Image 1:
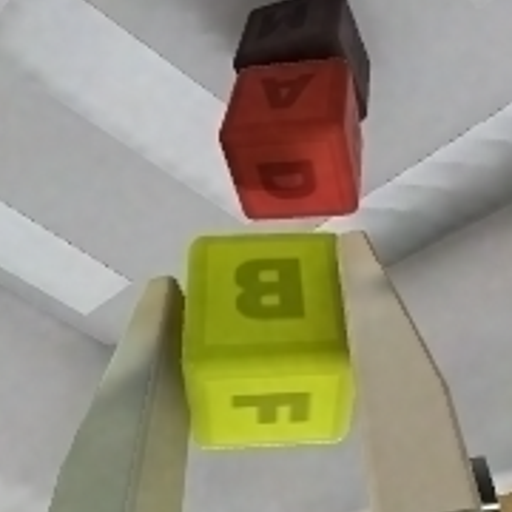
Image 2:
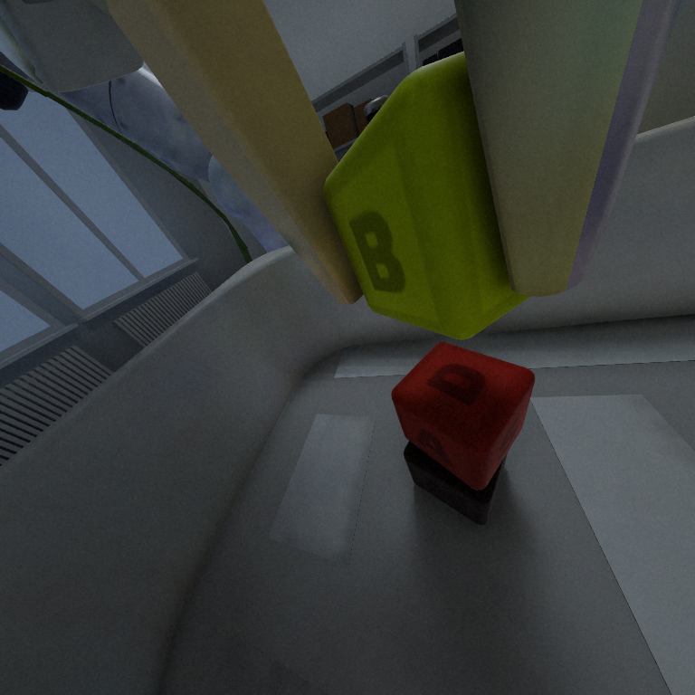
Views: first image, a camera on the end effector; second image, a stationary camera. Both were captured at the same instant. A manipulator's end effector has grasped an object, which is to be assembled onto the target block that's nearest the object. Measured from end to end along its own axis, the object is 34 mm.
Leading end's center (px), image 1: (265, 276)
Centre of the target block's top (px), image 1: (289, 180)
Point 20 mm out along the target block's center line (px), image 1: (280, 234)
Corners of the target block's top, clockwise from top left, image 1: (217, 139), (338, 129), (356, 218), (246, 224)
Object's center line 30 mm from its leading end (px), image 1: (271, 391)
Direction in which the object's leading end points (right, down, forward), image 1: [-0.07, -0.66, 0.75]
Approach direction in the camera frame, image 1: [0.11, -0.66, 0.75]
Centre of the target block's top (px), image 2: (456, 380)
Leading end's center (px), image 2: (459, 293)
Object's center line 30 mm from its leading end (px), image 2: (429, 143)
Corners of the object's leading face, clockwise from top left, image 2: (371, 315), (455, 264), (595, 259), (465, 349)
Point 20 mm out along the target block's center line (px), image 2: (454, 334)
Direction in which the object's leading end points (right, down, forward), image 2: [0.40, 0.80, 0.44]
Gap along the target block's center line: 33.3 mm
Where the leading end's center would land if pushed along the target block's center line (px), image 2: (461, 382)
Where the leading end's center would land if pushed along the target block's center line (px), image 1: (283, 180)

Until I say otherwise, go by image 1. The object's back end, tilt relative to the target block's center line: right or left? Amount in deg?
Right, 10°

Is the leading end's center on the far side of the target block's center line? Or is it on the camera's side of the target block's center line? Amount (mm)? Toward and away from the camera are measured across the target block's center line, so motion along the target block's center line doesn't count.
Far side, 0.7 mm

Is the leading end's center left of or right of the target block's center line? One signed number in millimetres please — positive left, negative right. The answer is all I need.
+1.6

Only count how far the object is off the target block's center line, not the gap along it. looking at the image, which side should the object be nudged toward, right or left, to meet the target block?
right

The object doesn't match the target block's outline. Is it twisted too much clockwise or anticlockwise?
clockwise

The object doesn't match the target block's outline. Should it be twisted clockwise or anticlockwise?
anticlockwise

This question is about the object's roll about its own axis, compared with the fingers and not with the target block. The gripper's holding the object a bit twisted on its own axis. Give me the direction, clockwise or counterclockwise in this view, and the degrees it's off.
Clockwise, 17°

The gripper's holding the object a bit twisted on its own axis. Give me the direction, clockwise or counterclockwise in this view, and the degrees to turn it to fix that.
Counterclockwise, 17°
